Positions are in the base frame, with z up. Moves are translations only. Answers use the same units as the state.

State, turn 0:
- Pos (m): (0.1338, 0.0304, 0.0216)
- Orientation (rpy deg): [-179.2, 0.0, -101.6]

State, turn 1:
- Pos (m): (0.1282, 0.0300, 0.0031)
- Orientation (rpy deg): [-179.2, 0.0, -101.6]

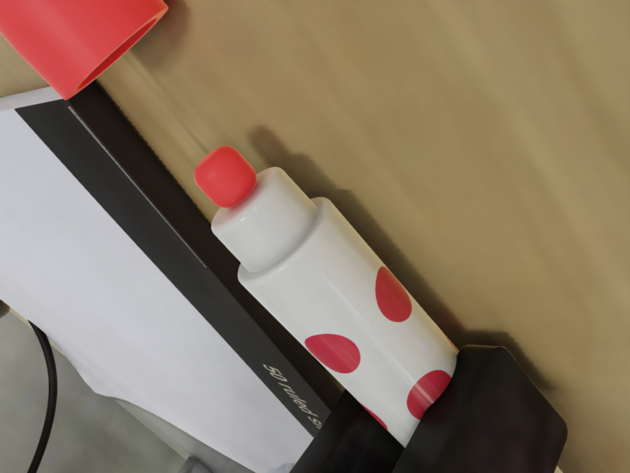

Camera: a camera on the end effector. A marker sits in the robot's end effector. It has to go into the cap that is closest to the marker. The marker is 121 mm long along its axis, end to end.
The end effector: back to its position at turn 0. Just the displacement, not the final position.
(0.0056, 0.0004, 0.0185)

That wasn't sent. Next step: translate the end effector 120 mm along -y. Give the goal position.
(0.1282, -0.0900, 0.0031)
